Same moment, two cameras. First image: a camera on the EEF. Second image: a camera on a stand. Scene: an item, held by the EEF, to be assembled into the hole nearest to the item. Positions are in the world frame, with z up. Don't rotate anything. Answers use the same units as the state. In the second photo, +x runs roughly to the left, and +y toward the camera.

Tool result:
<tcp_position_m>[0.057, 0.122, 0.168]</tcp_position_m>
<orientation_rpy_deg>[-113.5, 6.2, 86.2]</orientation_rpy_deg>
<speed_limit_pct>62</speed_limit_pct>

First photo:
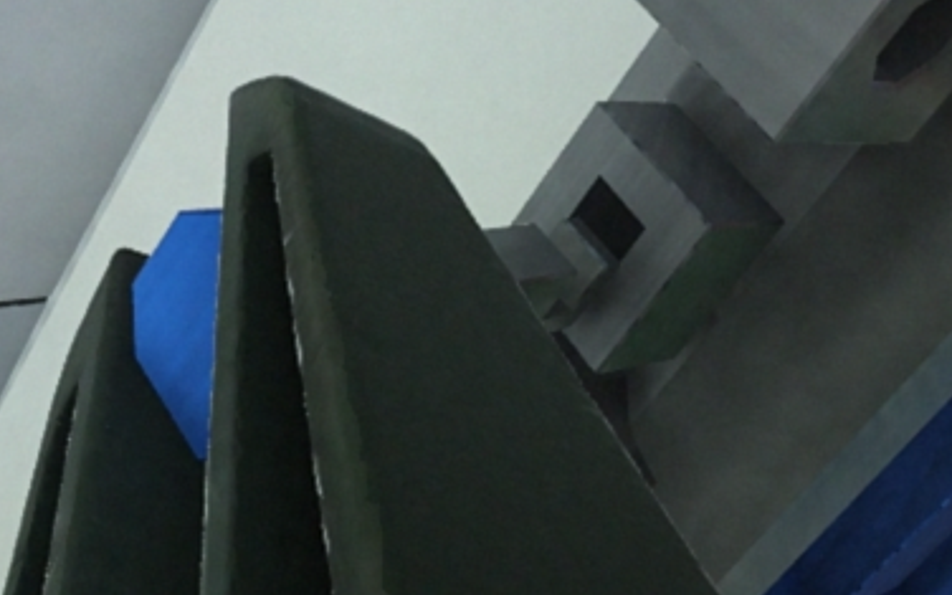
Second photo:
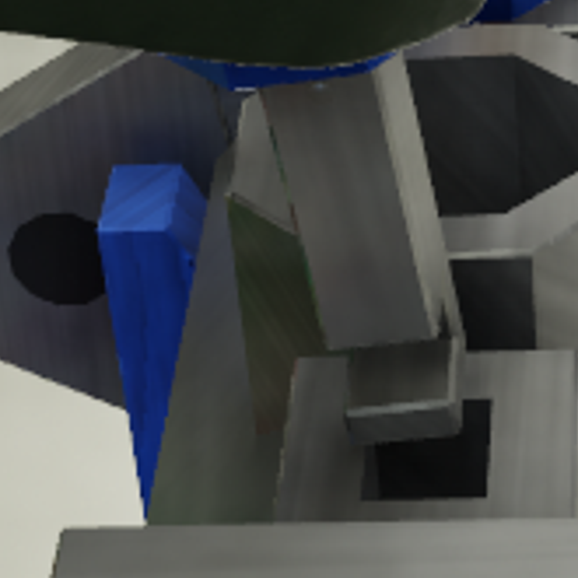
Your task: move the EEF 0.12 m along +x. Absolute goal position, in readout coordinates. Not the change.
[0.177, 0.122, 0.168]
